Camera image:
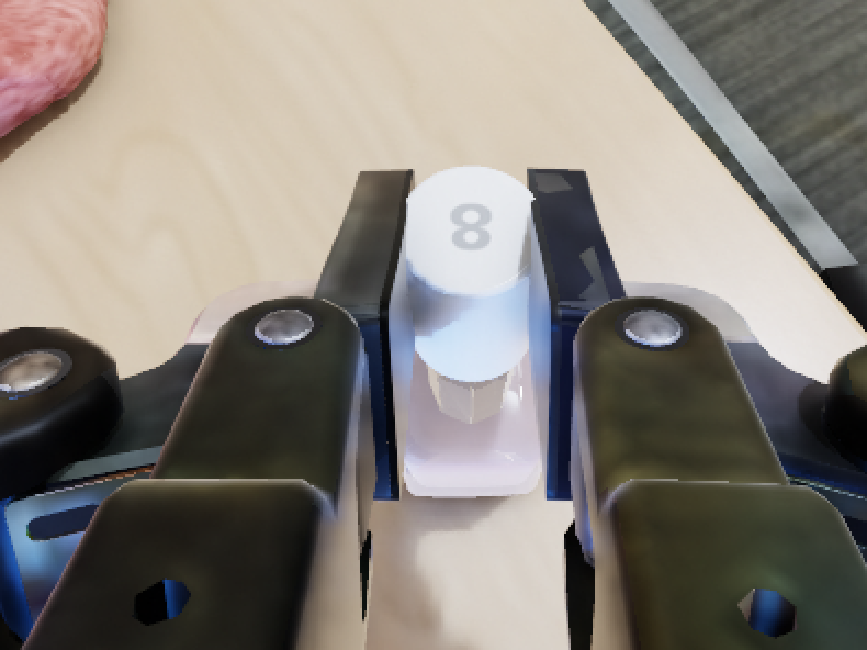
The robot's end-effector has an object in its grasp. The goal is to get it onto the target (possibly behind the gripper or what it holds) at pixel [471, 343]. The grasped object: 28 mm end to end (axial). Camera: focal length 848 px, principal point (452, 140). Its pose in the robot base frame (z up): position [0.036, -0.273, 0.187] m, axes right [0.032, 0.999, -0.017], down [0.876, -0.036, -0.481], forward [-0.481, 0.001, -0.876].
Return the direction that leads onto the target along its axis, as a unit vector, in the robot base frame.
[0.00, 0.00, -1.00]

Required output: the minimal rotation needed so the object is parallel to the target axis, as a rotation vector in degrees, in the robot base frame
[0, 5, 0]

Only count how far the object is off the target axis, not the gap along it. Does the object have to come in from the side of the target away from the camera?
Yes

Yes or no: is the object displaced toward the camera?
No

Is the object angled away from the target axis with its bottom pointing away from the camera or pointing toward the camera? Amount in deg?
toward, 5°

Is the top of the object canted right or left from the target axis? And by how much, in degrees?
0°

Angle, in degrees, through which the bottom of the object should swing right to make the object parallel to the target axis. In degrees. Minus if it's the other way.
0
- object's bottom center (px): (471, 319)
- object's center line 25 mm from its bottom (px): (470, 237)
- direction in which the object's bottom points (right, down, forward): [0.02, 0.56, 0.83]
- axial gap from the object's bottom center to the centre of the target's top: 4 mm
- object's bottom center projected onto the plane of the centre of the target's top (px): (471, 328)
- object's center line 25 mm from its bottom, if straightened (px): (472, 255)
